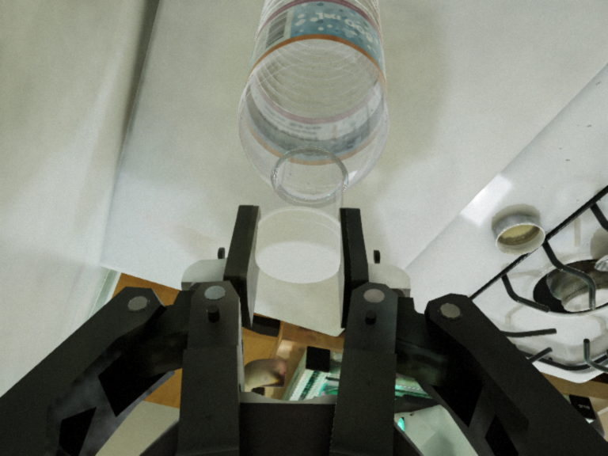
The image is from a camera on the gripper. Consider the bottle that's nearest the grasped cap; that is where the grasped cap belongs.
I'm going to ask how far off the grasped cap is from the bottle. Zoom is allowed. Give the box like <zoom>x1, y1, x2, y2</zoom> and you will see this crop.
<zoom>200, 110, 370, 280</zoom>
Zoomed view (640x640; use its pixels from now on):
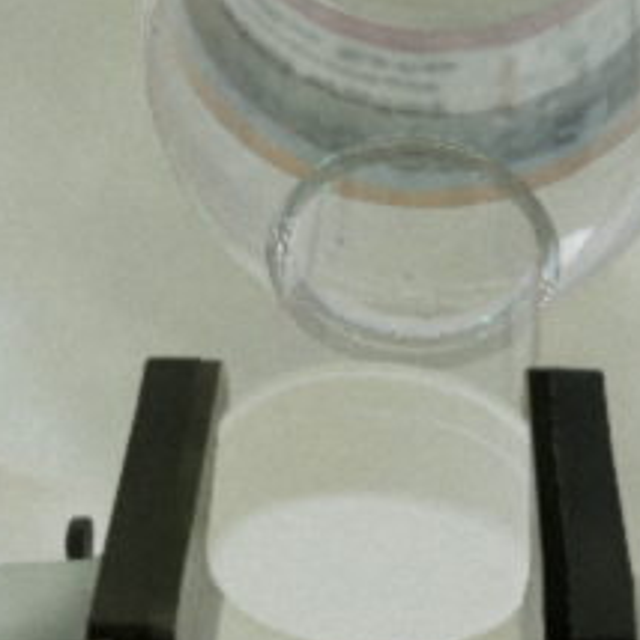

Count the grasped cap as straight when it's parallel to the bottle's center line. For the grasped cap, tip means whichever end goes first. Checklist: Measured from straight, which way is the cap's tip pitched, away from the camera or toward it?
The tip is pitched 9.8° toward the camera.

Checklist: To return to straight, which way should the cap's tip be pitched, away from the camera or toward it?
The tip should be pitched 9.8° away from the camera.

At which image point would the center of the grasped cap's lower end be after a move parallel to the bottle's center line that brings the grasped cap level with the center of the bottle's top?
(393, 269)

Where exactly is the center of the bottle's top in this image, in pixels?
(411, 271)

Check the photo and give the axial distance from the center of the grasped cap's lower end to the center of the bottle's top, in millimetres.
25.3 mm

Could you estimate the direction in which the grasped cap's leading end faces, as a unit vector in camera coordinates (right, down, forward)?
[0.06, -0.83, 0.56]

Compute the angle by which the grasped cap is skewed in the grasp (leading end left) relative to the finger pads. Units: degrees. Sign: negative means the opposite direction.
-2.1

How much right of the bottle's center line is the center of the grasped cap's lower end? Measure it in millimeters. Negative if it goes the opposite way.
-1.7

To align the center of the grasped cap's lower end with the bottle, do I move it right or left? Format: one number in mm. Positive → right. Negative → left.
+1.7

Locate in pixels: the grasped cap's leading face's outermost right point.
(541, 470)

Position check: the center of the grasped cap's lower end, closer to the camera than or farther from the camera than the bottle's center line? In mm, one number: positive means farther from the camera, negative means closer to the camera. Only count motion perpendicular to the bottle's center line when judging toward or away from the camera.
-0.1

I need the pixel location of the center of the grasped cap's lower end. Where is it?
(378, 457)

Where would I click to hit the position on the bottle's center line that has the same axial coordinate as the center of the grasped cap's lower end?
(398, 459)

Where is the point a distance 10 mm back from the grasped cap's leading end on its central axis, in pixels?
(370, 555)
